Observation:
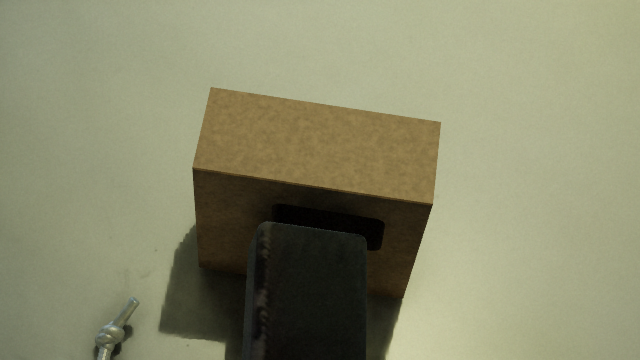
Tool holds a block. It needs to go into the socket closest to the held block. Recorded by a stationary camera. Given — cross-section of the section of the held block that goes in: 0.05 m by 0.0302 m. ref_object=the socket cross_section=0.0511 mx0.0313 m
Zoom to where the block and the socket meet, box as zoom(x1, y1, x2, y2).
zoom(190, 100, 450, 360)
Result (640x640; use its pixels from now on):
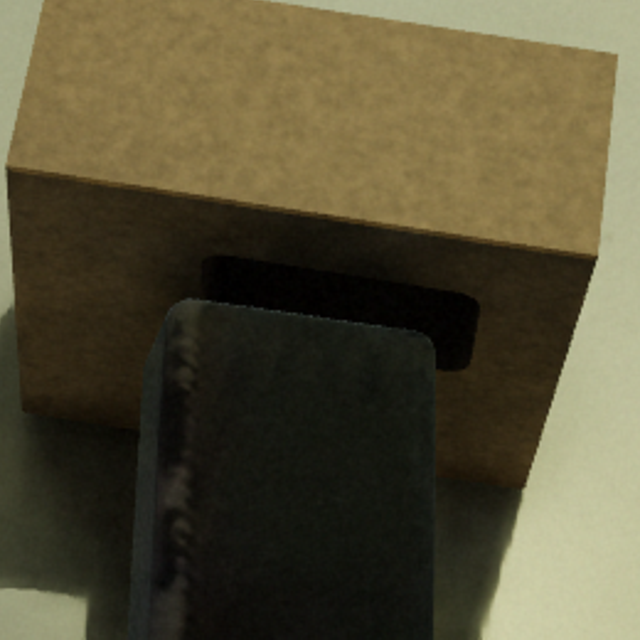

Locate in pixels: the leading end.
(288, 337)

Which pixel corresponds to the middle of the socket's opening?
(338, 314)

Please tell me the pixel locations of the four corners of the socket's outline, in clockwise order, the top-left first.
(202, 251), (487, 295), (467, 374), (197, 333)

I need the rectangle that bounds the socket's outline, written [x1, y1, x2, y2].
[197, 251, 487, 374]

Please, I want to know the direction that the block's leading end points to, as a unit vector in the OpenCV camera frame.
[0.02, -0.90, 0.44]

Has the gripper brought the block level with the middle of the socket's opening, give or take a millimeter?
No

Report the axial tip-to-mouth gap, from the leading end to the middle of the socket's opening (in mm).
8 mm

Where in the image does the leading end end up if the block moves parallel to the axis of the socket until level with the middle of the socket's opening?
(294, 301)

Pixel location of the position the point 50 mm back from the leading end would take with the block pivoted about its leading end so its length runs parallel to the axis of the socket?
(246, 595)

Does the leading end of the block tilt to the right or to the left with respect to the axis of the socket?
Left

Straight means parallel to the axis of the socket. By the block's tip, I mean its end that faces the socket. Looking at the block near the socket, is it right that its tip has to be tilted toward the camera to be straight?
No

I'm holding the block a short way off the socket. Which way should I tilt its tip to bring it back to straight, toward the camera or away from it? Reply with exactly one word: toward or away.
away

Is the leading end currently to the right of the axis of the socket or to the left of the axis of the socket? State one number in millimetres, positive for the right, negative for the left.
-8

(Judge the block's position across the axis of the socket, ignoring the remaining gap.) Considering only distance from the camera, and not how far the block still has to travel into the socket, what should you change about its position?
Move it farther from the camera

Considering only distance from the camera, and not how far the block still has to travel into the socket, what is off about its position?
It is too close to the camera

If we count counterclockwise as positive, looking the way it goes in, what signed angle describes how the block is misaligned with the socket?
-10.9°

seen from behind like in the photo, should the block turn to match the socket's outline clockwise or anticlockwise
anticlockwise
